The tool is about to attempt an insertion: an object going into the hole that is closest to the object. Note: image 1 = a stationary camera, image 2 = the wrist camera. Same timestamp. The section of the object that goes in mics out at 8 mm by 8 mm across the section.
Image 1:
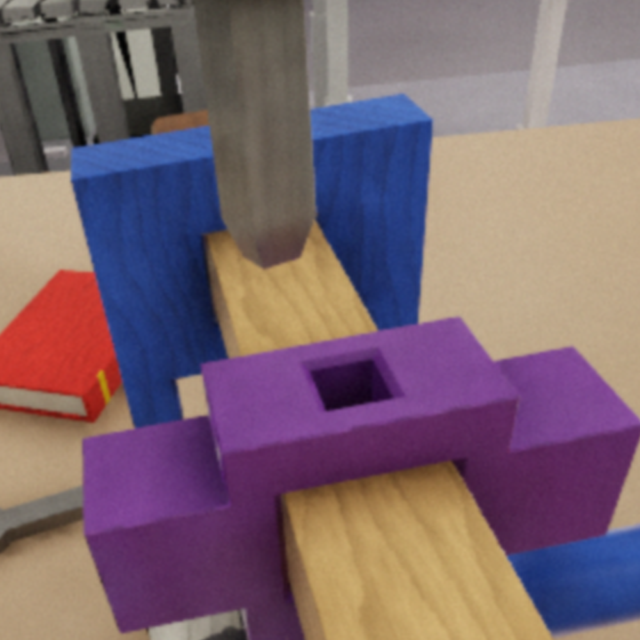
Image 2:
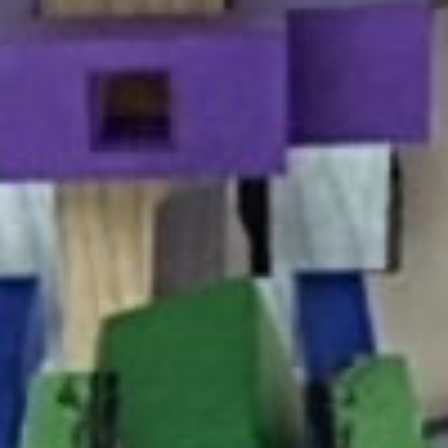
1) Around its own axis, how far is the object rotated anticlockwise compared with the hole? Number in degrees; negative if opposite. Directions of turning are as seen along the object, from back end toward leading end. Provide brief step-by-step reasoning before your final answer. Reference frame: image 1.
Across its leading end, its midline runs from [249, 265] to [293, 251]
Matched to the hole, that would run from [246, 262] to [296, 254]
So it's rolled about 19° anticlockwise
Answer: 19
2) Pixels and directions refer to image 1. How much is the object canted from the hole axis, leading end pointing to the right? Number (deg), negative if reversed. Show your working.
Leading end at [271, 258]
20 mm back along its center line: [254, 70]
If it were straight, that would be at [257, 76]
The difference has a component of 4.9 px to the left
At about 10.1 px/mm, that's 4.9 / 10.1 = 0.5 mm
Its back end leans asin(0.5 / 20) = 1° that way, so its leading end points to the right
Answer: 1
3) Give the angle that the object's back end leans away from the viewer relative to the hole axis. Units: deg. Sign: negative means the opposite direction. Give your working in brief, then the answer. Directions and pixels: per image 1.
If it were straight, the object would be seen about 61° from end-on
It's seen about 68° from end-on
Its back end leans 68 - 61 = 7° away from the viewer, so its leading end points toward the viewer
Answer: 7
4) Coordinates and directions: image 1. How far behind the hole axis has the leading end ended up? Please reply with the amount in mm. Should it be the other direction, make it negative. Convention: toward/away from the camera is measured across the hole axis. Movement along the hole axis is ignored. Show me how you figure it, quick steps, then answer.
Image 1: leading end at [271, 258], hole at [350, 378]
Image 2: leading end at [201, 200], hole at [132, 109]
Let g be the gap along the axis, d the offset away from image 1's camera, and s the offset to the right in image 1
s ≈ -8.8 mm
In image 1 it looks 13.9 mm out along the axis: 0.78 g + 0.62 d + 0.04 s = 13.9
In image 2 it looks 8.9 mm out along the axis: 0.36 g + 0.93 d - 0.07 s = 8.9
Solving: g = 16.2 mm, d = 2.6 mm
Answer: 2.6
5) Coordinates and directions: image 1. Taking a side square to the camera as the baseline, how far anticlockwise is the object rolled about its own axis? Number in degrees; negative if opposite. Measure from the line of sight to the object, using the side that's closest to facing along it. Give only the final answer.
28
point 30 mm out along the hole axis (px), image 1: [350, 140]
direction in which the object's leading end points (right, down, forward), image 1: [0.12, 0.83, 0.55]
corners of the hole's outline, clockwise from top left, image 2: [90, 73], [171, 71], [173, 145], [94, 147]
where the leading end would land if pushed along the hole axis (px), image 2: [202, 144]
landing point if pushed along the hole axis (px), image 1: [280, 368]
